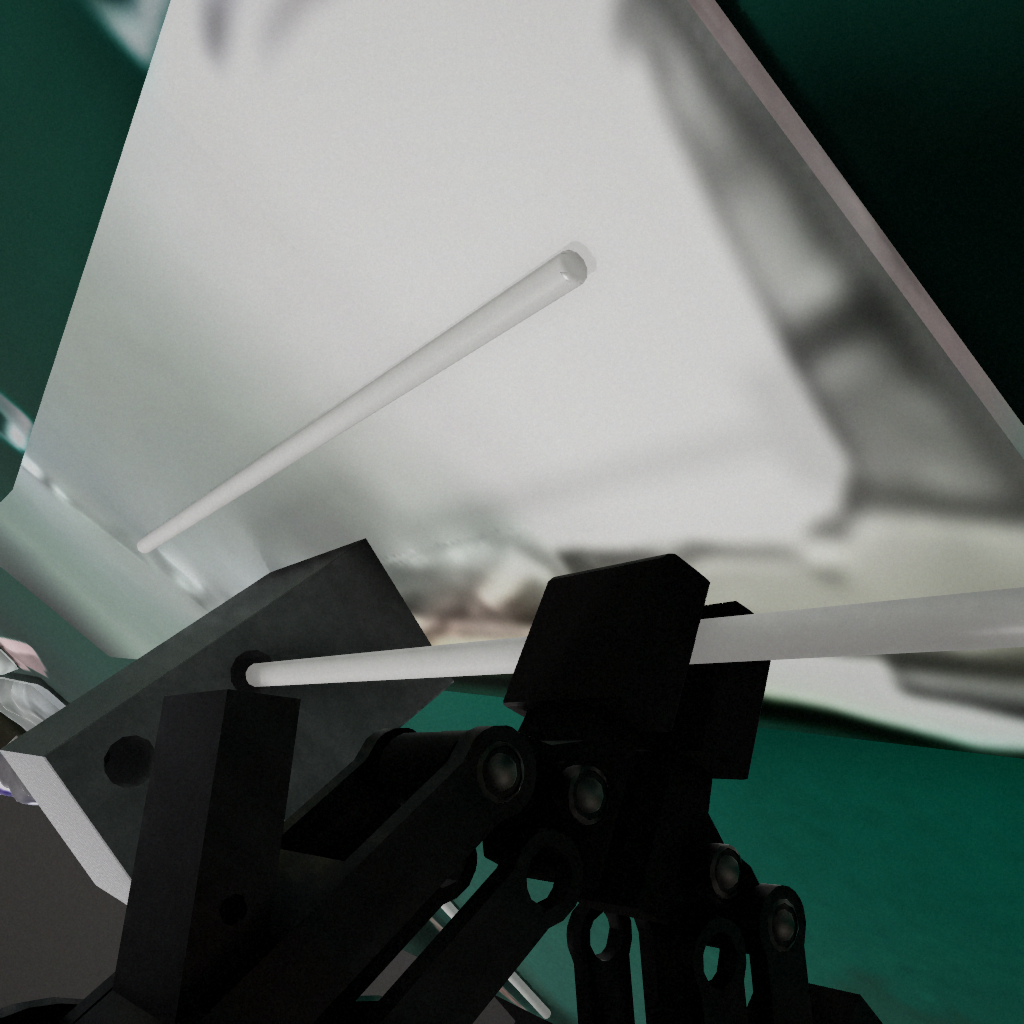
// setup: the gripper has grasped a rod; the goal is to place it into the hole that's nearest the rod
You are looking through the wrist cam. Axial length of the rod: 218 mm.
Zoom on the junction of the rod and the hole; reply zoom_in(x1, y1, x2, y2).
zoom_in(210, 610, 320, 720)
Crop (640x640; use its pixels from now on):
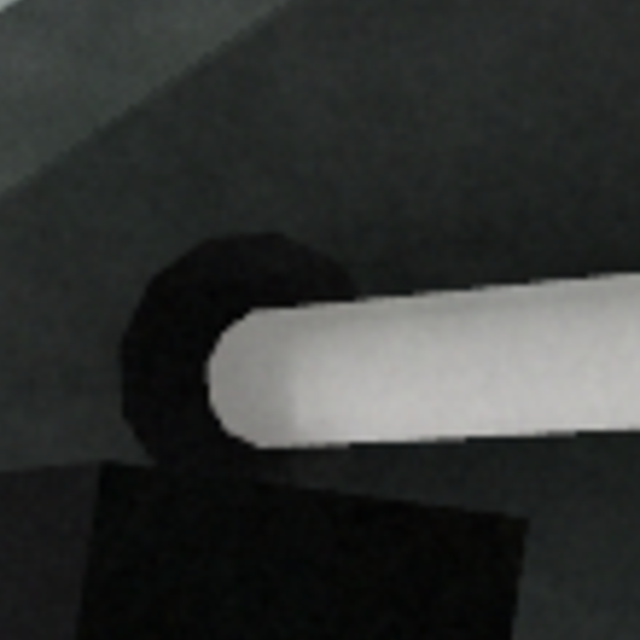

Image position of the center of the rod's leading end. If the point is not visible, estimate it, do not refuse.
x=265, y=378

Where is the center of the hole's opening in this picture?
x=252, y=368

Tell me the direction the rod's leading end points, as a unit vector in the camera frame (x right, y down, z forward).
[-0.61, 0.16, 0.78]

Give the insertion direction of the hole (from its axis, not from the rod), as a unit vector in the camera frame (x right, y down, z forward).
[-0.56, 0.18, 0.81]

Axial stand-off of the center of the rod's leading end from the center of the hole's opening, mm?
1.6 mm

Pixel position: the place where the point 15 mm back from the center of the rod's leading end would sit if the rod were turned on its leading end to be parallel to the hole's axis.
x=429, y=358

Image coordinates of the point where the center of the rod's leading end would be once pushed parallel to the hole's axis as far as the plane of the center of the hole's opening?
x=248, y=380

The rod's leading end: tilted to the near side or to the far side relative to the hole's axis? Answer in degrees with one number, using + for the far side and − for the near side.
-3

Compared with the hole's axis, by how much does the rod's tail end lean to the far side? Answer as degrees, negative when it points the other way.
3

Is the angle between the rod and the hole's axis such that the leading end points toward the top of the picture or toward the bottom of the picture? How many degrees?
1° up

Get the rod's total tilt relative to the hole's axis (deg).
3
